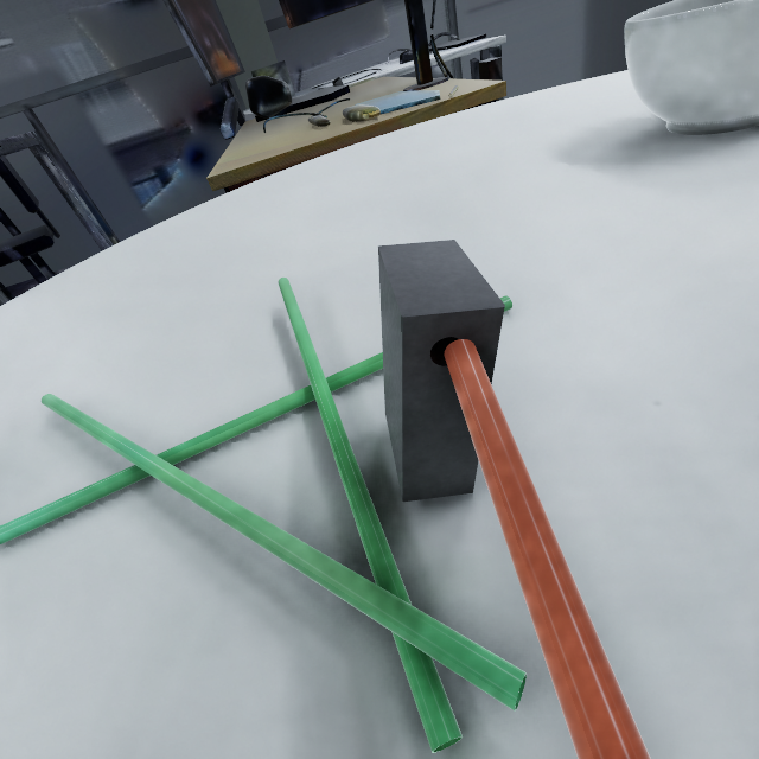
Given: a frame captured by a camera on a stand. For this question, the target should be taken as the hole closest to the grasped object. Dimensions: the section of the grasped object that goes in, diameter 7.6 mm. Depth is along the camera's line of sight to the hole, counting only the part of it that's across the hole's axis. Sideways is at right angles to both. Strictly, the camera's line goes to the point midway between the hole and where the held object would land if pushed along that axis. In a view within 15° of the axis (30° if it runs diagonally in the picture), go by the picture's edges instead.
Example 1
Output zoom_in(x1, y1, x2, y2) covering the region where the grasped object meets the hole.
zoom_in(410, 320, 540, 450)
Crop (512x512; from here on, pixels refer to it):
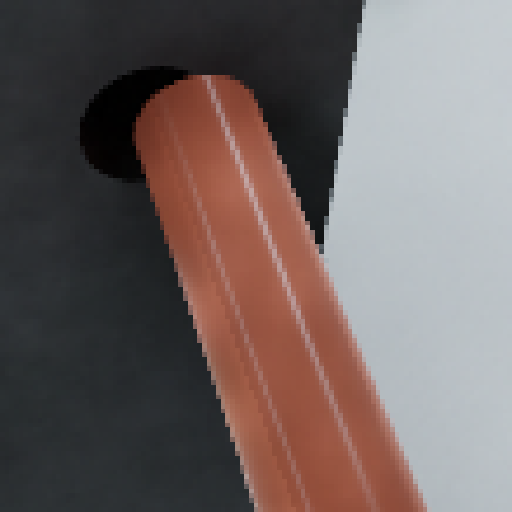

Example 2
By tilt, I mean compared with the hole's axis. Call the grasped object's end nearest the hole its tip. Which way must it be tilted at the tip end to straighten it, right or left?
left

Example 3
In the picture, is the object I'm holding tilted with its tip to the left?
No

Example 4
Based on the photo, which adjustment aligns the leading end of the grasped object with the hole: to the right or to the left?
Left

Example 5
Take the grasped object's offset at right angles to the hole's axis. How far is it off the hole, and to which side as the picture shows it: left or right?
2.6 mm to the right

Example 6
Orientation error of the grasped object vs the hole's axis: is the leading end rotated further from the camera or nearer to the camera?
Nearer

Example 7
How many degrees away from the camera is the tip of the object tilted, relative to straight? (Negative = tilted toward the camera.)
-5°
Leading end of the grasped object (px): x=195, y=124
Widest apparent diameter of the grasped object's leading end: 128 px
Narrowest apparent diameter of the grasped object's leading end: 91 px
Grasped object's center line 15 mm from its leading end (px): x=265, y=305
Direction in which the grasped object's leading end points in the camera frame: [-0.11, -0.69, 0.71]

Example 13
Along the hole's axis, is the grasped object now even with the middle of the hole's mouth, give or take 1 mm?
Yes
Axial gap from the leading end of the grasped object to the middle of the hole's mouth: 0.8 mm
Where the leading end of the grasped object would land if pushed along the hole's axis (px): x=191, y=117
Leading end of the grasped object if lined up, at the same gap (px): x=150, y=132
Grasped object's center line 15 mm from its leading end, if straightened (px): x=274, y=284
